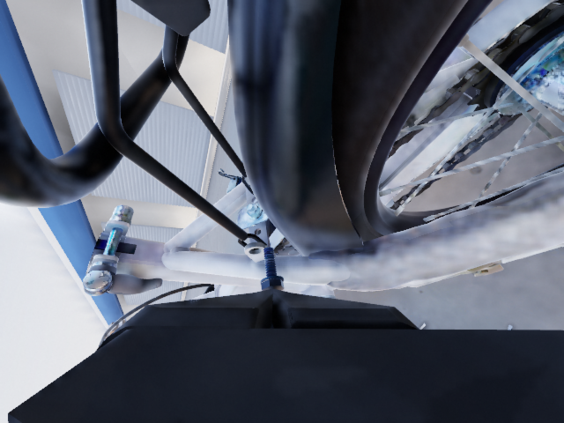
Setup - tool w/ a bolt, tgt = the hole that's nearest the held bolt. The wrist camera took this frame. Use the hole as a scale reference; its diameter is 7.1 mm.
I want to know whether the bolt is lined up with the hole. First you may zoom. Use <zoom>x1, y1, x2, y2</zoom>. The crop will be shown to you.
<zoom>220, 210, 320, 310</zoom>
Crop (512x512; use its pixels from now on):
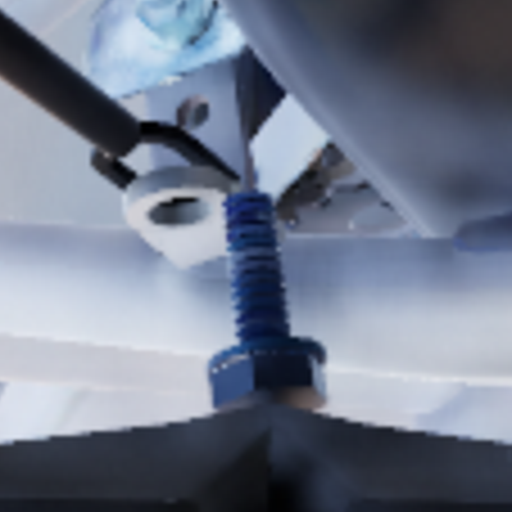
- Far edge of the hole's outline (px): (182, 226)
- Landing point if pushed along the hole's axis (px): (245, 184)
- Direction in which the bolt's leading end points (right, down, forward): [-0.14, -0.79, 0.60]
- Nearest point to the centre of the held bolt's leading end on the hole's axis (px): (181, 231)
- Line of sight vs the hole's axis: 63°
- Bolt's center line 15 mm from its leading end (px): (263, 338)
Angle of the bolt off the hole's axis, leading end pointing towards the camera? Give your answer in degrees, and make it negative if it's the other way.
0
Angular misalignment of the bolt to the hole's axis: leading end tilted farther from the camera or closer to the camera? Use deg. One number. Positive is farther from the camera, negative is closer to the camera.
0
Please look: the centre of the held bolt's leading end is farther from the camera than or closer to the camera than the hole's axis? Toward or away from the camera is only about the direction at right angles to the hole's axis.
Closer
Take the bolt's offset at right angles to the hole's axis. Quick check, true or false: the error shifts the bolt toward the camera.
True
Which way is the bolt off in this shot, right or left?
It's off to the right.
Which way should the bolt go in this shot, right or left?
It should go left.
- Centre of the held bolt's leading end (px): (248, 203)
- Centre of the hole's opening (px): (180, 212)
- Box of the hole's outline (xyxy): [147, 197, 212, 227]
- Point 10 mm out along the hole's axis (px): (186, 297)
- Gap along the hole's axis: 2.3 mm
